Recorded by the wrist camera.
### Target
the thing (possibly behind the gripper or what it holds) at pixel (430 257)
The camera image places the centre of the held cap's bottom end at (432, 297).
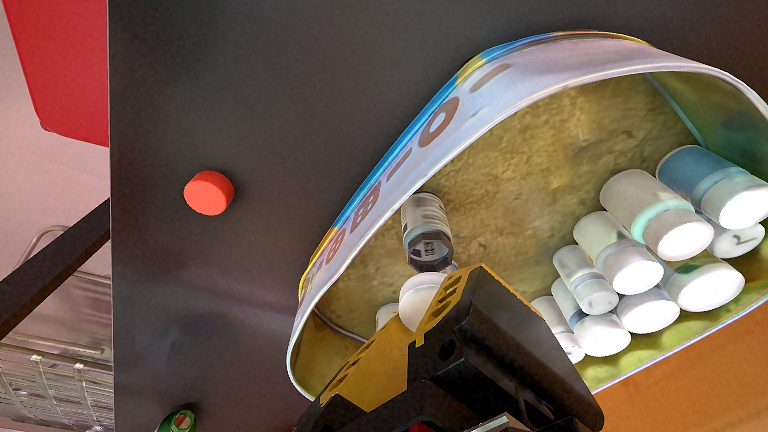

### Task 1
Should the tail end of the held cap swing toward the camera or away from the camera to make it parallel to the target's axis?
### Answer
Away
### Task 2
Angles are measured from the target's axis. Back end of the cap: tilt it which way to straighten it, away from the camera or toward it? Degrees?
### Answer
Away from the camera, 8°
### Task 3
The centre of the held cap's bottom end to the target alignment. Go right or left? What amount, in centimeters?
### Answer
0.22 cm right
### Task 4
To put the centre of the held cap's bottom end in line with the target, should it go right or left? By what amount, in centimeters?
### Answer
0.22 cm right
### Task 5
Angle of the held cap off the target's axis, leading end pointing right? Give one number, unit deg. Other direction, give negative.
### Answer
5
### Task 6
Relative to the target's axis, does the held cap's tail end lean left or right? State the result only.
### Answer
Left
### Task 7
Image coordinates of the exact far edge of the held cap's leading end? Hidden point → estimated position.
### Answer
(436, 321)
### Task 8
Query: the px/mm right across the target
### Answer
1.7
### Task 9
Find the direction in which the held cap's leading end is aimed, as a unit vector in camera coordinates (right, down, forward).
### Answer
[0.11, -0.47, 0.87]
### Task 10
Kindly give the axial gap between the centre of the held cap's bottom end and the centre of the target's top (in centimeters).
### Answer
2.99
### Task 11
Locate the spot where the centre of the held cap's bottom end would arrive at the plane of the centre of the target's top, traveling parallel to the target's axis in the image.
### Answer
(426, 257)
